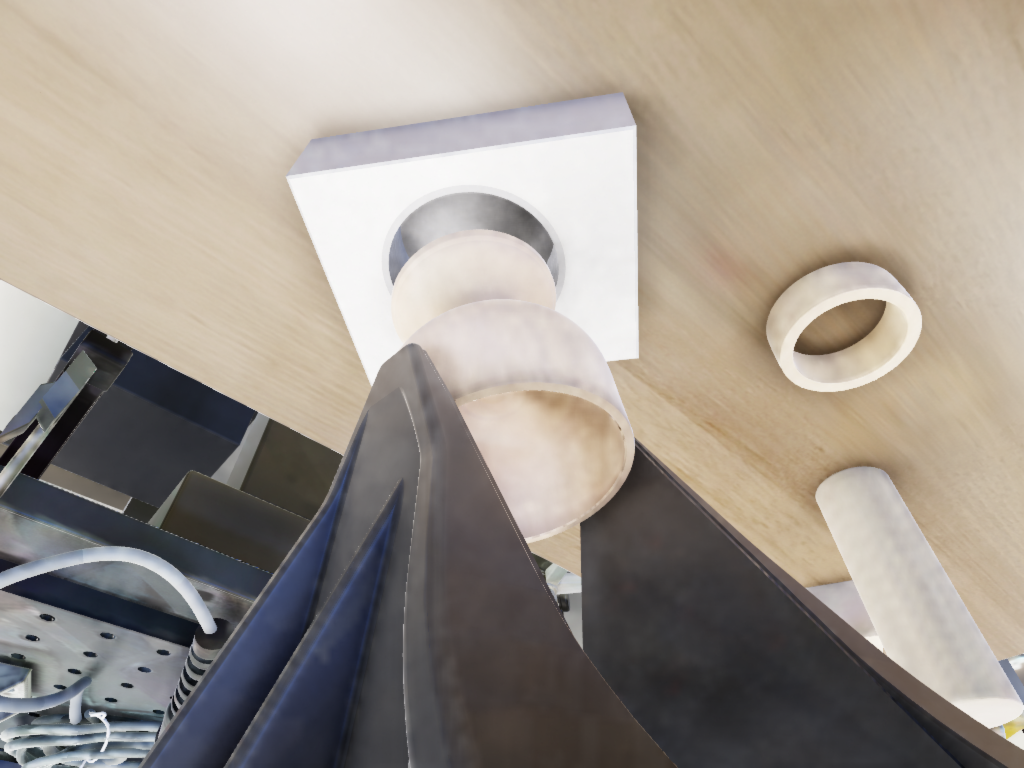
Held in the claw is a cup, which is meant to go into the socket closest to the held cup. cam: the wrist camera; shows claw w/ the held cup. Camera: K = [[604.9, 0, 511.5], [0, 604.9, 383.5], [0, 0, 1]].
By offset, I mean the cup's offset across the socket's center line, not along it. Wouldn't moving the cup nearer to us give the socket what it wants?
Yes
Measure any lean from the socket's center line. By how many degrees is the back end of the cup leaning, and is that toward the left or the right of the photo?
11°, toward the right.
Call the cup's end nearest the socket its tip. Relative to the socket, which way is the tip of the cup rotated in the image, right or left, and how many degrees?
Left, 11 degrees
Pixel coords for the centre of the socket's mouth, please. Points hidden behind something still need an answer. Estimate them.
(473, 272)
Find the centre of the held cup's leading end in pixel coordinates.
(473, 302)
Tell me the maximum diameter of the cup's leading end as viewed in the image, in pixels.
164 px
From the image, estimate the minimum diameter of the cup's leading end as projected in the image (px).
135 px
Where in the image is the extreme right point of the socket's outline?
(557, 282)
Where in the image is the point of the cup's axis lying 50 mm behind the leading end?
(507, 448)
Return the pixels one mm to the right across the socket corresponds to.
3.8
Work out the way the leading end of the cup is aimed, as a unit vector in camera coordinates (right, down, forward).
[-0.17, -0.66, 0.73]
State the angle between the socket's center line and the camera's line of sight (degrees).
32 degrees
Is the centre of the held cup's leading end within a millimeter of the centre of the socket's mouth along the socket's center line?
no
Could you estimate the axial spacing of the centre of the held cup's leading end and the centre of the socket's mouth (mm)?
10.2 mm
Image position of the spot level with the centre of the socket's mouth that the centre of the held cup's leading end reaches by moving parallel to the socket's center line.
(476, 280)
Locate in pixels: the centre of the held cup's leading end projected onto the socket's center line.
(471, 293)
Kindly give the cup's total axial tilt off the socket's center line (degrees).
11 degrees
